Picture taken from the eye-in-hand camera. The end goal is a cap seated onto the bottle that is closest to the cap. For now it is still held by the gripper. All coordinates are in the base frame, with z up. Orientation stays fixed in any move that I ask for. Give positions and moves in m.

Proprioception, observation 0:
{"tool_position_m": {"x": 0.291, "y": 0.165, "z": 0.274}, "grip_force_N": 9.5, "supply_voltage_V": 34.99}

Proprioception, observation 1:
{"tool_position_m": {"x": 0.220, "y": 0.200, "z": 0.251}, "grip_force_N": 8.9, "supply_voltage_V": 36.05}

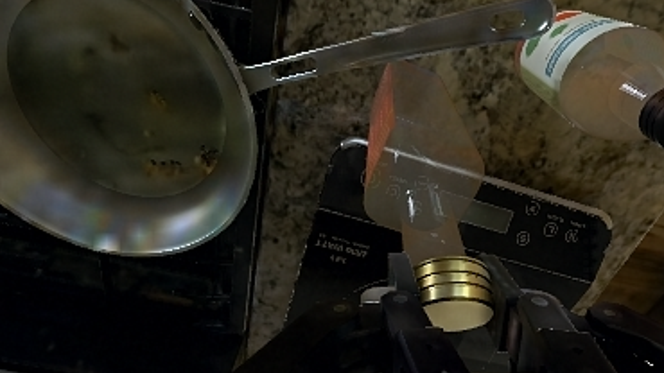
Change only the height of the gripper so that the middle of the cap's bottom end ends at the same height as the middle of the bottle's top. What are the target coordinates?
{"x": 0.220, "y": 0.200, "z": 0.245}
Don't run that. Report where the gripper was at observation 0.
{"x": 0.291, "y": 0.165, "z": 0.274}
